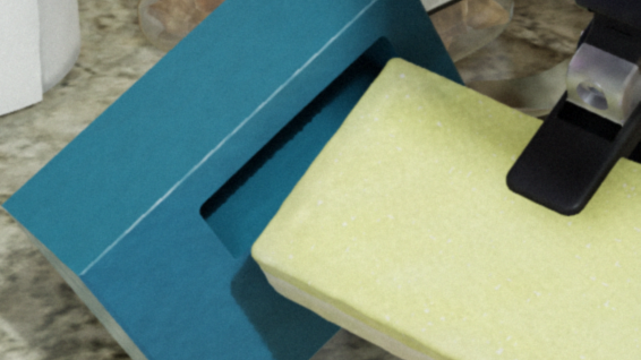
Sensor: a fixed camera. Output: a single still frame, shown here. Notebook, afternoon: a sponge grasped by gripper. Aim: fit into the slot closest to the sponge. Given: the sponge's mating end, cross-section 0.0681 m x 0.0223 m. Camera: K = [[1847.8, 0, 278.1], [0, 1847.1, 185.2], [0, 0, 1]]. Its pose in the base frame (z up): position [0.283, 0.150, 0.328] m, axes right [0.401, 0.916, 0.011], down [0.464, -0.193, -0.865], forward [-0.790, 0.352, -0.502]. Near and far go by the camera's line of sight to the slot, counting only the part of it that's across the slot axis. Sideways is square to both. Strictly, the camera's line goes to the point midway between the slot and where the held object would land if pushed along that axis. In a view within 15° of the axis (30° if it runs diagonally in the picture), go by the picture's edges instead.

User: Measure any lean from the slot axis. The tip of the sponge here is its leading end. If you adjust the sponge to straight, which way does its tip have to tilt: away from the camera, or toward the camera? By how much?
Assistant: Away from the camera, 13.5 degrees

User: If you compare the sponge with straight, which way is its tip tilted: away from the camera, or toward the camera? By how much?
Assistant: Toward the camera, 13.5 degrees

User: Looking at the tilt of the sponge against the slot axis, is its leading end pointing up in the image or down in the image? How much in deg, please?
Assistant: Down, 8.3 degrees

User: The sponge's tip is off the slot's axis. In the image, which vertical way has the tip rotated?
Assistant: Down

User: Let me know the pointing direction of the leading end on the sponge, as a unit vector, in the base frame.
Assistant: [-0.89, -0.45, 0.05]

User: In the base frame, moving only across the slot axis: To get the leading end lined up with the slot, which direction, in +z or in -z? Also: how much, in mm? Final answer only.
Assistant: +z, 1.1 mm

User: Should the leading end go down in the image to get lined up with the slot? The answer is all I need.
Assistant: No

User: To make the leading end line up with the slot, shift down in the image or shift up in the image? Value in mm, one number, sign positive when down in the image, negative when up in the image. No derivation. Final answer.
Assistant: -1.8

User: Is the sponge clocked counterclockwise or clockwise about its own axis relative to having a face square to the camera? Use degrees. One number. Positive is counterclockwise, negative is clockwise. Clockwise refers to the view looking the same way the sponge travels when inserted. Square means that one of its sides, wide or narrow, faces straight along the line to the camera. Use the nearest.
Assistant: -21.6

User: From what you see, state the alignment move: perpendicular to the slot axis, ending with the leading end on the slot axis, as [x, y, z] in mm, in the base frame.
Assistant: [-0.3, 1.4, 1.1]
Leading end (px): [330, 169]
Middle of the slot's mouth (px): [309, 147]
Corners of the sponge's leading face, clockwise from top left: [390, 51], [409, 97], [269, 288], [244, 247]
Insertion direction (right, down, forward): [-0.57, -0.42, 0.71]
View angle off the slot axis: 45.0 degrees
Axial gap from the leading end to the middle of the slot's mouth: 11.5 mm
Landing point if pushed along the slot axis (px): [305, 152]
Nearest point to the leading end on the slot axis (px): [334, 164]
